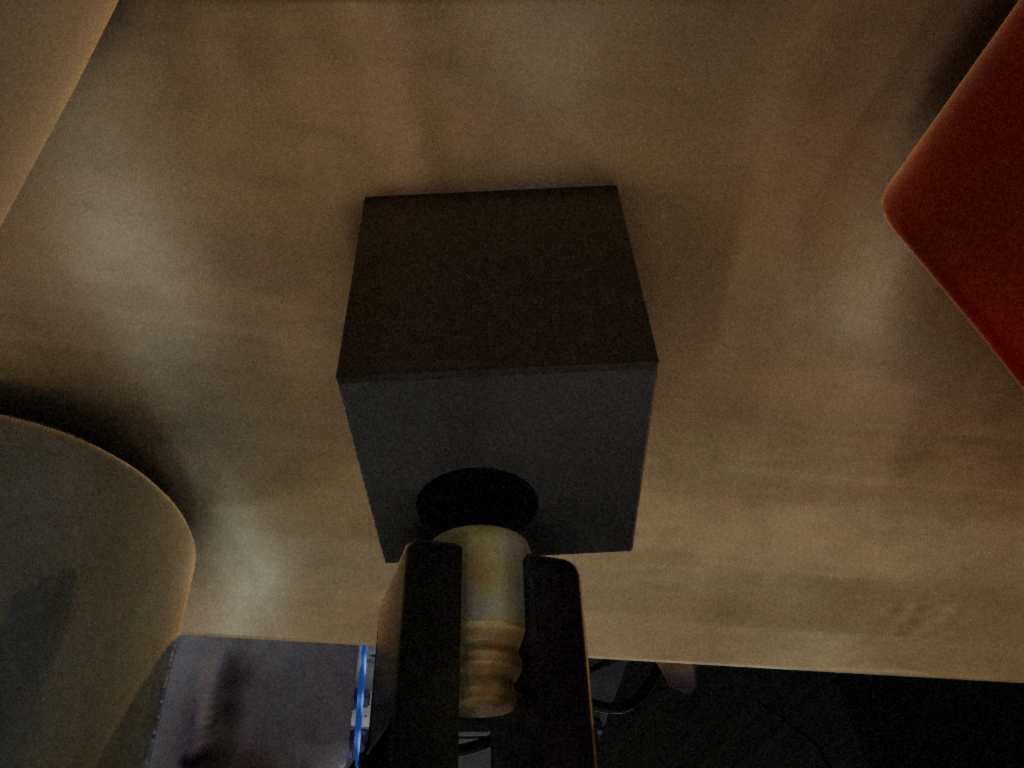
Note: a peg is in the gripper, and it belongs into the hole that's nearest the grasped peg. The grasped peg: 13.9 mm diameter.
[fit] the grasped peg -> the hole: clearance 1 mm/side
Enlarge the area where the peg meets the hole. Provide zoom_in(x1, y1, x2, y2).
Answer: zoom_in(210, 338, 640, 768)
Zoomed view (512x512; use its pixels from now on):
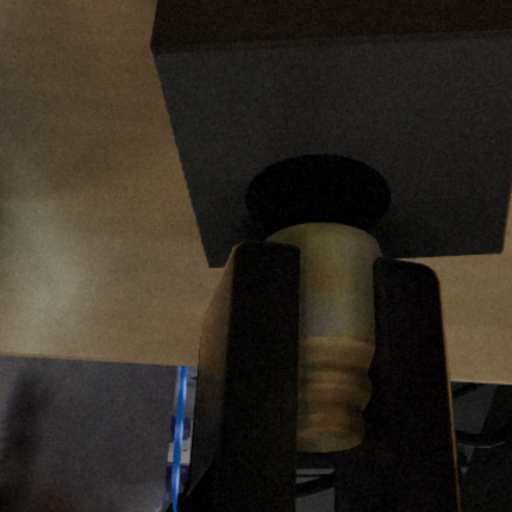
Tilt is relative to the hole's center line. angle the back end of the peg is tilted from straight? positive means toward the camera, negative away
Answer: -8°
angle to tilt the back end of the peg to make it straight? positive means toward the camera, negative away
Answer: +8°
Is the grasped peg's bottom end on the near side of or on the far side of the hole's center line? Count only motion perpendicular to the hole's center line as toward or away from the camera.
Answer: Far side
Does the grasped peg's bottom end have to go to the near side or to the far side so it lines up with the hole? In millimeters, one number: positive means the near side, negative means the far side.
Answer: 4.6
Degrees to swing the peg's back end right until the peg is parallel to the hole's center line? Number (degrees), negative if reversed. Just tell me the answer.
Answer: 1
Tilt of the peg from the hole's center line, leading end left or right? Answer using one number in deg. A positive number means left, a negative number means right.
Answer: -1
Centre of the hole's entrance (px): (318, 199)
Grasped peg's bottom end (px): (320, 247)
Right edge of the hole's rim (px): (391, 198)
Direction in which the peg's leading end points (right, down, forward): [-0.02, -0.80, 0.60]
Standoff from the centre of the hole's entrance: 3.1 mm
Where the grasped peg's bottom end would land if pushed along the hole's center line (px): (320, 223)
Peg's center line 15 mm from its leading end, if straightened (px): (322, 375)
